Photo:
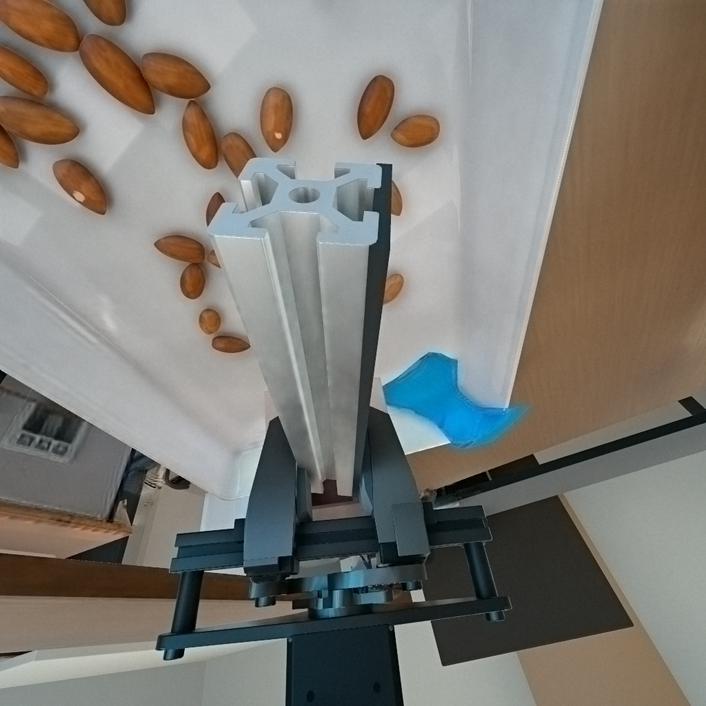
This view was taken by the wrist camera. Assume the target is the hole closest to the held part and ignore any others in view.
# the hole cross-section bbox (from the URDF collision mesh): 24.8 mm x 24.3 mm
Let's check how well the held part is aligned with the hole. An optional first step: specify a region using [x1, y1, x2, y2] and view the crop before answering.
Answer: [240, 340, 430, 530]
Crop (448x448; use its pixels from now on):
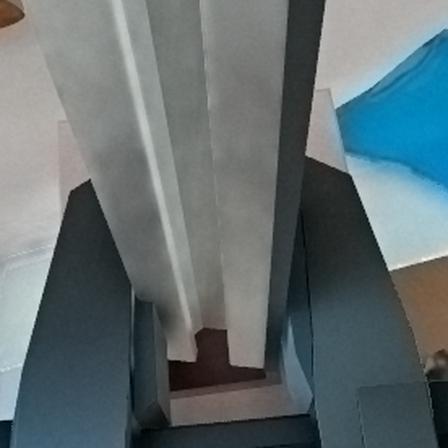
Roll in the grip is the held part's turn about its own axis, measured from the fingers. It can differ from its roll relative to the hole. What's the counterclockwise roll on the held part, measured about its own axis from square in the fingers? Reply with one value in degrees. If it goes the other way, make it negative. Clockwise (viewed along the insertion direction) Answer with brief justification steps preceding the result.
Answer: Across its leading end, its midline runs from (166, 301) to (281, 312)
Square in the fingers, that would run from (165, 311) to (281, 302)
So it's rolled about 10° clockwise
Answer: -10
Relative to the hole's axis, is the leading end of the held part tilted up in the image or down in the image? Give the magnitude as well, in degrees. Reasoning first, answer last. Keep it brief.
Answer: Leading end at (223, 306)
50 mm back along its center line: (213, 194)
If it were straight, that would be at (224, 231)
The difference has a component of 36.7 px up in the image
At about 7.5 px/mm, that's 36.7 / 7.5 = 4.9 mm
Its rear end leans asin(4.9 / 50) = 6° that way, so its leading end points down in the image
Answer: down, 6 degrees
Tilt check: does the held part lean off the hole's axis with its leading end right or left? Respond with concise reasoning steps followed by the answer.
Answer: Leading end at (223, 306)
50 mm back along its center line: (213, 194)
If it were straight, that would be at (224, 231)
The difference has a component of 12.4 px left
At about 7.64 px/mm, that's 12.4 / 7.64 = 1.6 mm
Its rear end leans asin(1.6 / 50) = 2° that way, so its leading end points right
Answer: right
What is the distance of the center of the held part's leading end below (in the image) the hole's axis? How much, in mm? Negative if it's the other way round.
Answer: -0.3
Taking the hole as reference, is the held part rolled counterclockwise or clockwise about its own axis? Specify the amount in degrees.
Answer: clockwise, 14 degrees
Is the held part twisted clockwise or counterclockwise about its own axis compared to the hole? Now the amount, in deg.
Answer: clockwise, 14 degrees
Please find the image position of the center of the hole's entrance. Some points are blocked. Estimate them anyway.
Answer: (203, 322)
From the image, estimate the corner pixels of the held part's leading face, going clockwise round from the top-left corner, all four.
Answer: (174, 246), (285, 256), (276, 372), (156, 361)
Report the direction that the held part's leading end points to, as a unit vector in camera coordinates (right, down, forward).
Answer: [-0.02, 0.59, 0.81]
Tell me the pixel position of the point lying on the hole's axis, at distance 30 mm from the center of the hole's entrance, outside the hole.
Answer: (200, 290)
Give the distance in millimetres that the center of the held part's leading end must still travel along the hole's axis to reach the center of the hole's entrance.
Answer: Can't tell exactly from nearly end-on: about 0 to 17 mm. A side view would settle it.
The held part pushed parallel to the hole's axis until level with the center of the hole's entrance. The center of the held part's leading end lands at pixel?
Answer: (223, 321)
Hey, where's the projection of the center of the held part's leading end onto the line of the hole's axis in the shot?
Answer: (202, 308)
